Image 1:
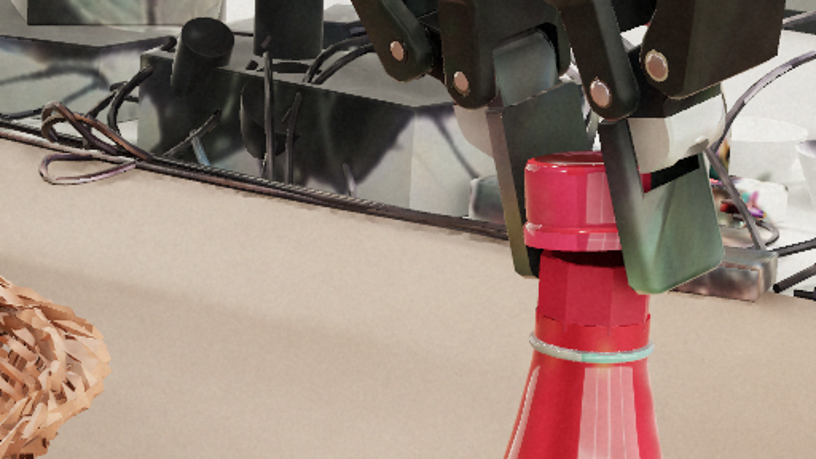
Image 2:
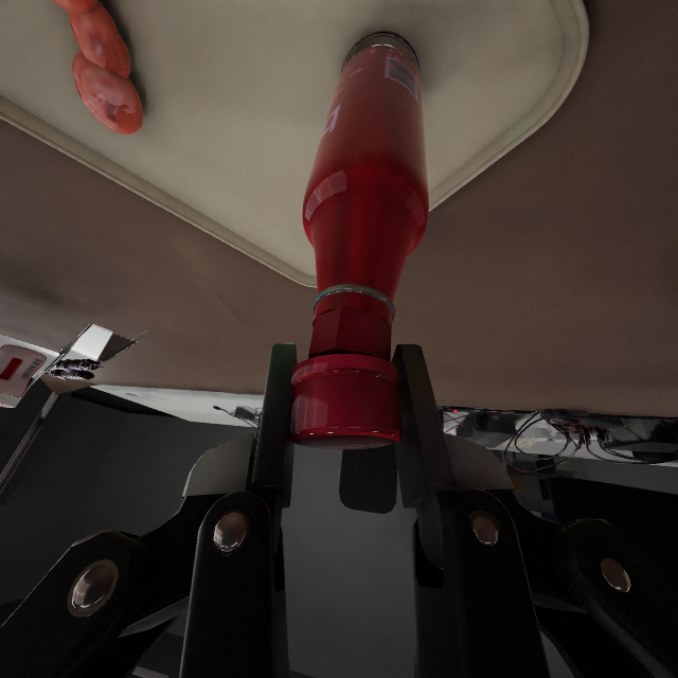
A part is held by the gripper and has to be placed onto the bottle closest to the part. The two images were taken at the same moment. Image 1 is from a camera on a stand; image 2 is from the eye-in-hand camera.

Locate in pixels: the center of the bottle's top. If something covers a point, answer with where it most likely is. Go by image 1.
(596, 254)
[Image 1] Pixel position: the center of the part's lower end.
(594, 240)
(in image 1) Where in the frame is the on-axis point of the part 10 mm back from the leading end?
(593, 193)
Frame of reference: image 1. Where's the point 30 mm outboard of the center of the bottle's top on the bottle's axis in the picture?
(606, 113)
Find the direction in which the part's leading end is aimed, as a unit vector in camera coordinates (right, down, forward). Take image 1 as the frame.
[0.03, 0.99, 0.13]
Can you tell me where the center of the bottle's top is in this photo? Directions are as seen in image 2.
(347, 367)
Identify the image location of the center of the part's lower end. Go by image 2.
(344, 376)
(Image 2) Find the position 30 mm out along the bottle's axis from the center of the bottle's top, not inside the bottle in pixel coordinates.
(333, 486)
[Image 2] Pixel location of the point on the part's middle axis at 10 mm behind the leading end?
(344, 412)
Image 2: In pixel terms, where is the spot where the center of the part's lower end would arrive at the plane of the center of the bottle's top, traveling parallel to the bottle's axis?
(345, 365)
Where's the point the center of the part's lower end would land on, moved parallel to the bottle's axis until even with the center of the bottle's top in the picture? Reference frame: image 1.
(593, 256)
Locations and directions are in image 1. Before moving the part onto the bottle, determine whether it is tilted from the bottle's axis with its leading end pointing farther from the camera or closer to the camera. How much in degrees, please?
4.9° closer
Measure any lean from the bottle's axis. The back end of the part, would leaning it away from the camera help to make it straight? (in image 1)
No
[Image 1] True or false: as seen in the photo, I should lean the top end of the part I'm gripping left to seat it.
False
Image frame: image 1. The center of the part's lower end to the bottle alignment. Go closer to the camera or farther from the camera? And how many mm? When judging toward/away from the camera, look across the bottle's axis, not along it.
1.5 mm farther
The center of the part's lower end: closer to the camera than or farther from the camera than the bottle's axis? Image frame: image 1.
closer
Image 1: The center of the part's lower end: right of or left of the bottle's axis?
left
